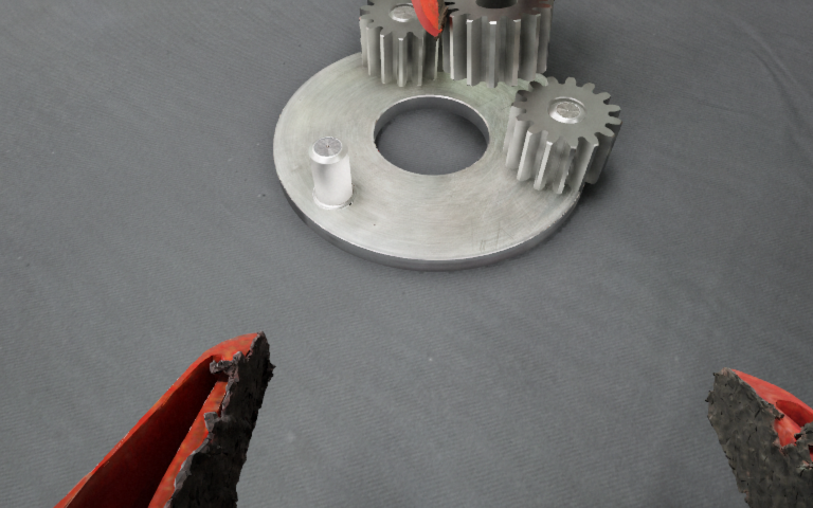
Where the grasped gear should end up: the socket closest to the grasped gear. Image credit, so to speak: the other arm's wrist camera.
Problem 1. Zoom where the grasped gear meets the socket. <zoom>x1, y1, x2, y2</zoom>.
<zoom>270, 0, 650, 380</zoom>
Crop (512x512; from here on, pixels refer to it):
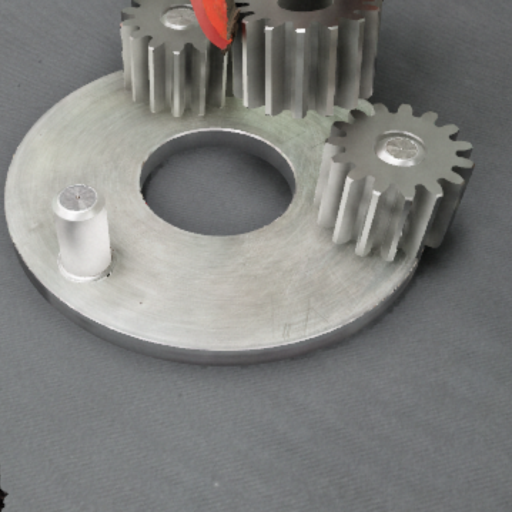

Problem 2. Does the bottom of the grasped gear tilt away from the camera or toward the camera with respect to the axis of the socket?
toward

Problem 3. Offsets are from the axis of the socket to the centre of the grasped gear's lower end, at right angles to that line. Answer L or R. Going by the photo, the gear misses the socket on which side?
R

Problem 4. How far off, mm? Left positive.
-23.7 mm

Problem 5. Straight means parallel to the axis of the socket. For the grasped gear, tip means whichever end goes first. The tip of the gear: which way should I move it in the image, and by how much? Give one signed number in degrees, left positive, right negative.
5.8°

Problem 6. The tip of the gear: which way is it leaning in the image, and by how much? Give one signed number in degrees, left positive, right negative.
-5.8°

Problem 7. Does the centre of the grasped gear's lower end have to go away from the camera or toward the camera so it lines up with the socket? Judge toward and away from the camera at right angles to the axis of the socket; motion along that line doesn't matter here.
toward

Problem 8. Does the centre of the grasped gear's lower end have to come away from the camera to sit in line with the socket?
no
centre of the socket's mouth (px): (217, 178)
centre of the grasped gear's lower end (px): (302, 87)
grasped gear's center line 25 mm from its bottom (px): (305, 2)
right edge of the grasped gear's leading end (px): (374, 86)
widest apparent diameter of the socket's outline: 156 px
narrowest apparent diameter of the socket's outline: 106 px
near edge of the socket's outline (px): (209, 235)
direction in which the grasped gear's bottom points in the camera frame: [0.07, 0.74, 0.67]
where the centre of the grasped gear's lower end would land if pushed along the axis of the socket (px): (292, 157)
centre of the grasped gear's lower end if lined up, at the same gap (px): (221, 108)
